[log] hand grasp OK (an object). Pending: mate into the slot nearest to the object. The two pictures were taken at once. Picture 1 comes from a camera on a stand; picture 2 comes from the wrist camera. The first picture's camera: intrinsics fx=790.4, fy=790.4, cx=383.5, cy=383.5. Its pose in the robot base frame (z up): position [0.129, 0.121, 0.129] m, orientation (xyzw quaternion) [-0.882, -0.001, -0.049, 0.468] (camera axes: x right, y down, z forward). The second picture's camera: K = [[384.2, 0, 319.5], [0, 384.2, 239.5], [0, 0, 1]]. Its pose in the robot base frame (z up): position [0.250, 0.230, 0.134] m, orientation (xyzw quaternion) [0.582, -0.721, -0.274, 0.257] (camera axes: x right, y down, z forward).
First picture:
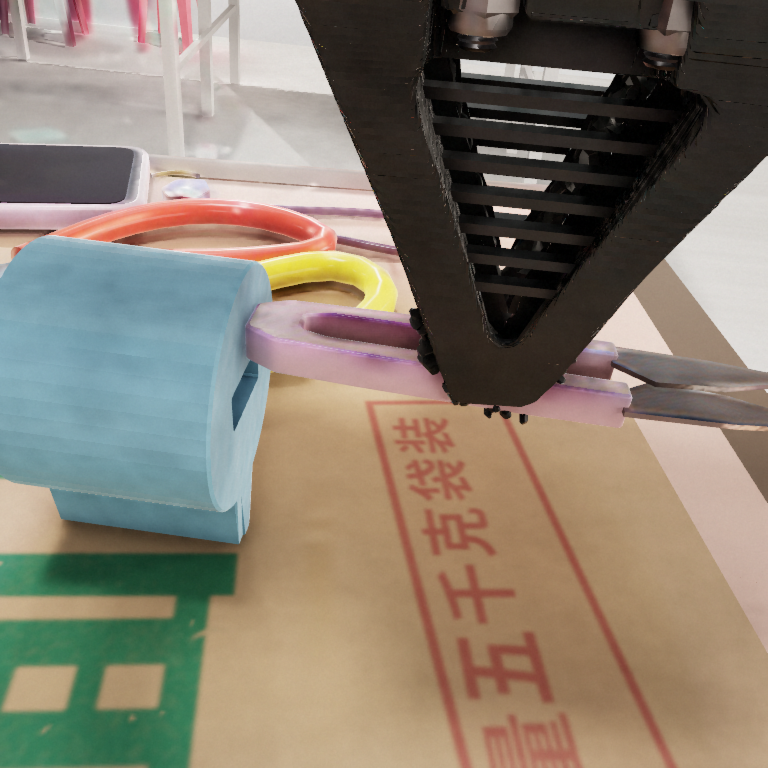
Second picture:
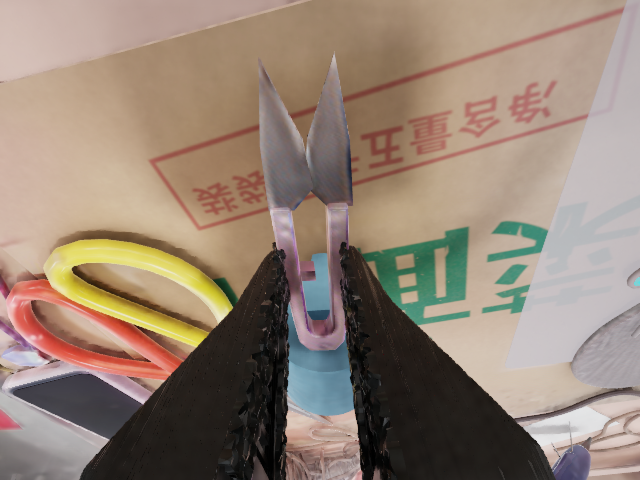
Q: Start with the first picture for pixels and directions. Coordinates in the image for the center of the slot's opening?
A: (245, 387)

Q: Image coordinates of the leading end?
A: (250, 330)

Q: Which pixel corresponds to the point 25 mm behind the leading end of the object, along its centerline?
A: (381, 348)

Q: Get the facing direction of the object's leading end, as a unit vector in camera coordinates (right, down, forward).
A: [-0.99, -0.14, 0.02]

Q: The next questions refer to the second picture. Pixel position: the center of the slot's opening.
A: (326, 318)

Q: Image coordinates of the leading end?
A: (321, 342)

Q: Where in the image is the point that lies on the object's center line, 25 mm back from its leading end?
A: (318, 303)

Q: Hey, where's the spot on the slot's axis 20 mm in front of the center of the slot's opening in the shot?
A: (324, 288)

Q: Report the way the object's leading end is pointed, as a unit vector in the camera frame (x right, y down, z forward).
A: [0.06, 0.73, 0.68]

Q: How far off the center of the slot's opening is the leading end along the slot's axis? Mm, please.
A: 0.4 mm

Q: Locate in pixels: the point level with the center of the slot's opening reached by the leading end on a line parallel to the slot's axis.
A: (321, 342)

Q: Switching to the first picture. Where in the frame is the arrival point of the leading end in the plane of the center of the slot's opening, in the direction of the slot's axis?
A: (248, 329)

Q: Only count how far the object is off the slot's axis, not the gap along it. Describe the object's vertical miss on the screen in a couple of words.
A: Too far up

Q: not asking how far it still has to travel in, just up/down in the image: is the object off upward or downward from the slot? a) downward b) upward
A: b

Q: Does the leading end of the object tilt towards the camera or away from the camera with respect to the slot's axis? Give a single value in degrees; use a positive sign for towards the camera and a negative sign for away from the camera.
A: +1.2

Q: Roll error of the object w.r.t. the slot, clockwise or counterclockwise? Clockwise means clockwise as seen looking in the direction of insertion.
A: Clockwise

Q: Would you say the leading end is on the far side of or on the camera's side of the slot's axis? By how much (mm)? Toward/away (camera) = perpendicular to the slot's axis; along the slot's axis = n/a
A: 4.2 mm to the camera's side

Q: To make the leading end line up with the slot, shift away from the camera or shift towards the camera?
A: Away

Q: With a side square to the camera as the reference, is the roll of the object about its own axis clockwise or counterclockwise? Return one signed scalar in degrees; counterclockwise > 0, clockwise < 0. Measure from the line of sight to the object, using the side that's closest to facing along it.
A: +28.5

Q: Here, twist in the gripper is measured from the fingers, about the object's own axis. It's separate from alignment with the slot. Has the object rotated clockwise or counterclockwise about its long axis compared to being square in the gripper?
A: Clockwise

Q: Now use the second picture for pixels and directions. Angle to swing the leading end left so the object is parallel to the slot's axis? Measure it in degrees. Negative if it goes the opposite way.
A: +0.7

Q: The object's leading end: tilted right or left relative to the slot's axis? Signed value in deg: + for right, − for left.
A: +0.7
